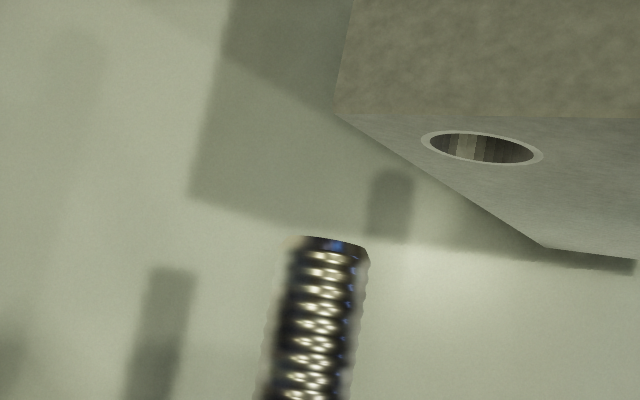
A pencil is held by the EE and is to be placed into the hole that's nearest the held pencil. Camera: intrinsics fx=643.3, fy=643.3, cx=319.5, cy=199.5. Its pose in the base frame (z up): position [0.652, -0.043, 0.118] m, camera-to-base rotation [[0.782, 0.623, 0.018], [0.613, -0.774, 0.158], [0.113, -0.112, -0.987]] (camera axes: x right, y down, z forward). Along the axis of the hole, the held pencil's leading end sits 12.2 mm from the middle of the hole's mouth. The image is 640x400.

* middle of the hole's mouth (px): (480, 149)
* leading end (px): (326, 243)
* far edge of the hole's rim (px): (473, 160)
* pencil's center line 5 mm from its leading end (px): (317, 299)
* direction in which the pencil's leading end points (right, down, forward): [0.17, -0.97, 0.19]
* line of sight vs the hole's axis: 75°
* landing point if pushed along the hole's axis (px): (353, 112)

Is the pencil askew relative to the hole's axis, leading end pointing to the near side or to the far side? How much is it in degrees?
far side, 3°

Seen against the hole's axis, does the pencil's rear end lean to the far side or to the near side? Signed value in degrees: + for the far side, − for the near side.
-3

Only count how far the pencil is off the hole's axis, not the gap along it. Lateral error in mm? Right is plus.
-12 mm

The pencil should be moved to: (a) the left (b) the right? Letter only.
b

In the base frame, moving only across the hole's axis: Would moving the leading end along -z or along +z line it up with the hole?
-z

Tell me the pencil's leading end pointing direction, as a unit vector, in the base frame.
[-0.47, 0.88, -0.06]

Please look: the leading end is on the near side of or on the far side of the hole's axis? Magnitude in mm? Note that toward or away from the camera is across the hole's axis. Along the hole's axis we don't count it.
near side, 5 mm

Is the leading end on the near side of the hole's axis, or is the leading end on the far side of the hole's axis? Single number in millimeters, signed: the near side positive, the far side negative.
5

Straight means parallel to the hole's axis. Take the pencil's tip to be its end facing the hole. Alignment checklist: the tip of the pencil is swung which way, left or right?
left

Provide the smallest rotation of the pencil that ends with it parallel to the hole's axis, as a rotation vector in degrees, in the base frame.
[3, 2, -2]

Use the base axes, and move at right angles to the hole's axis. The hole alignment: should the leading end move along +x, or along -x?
+x
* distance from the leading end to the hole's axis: 13 mm
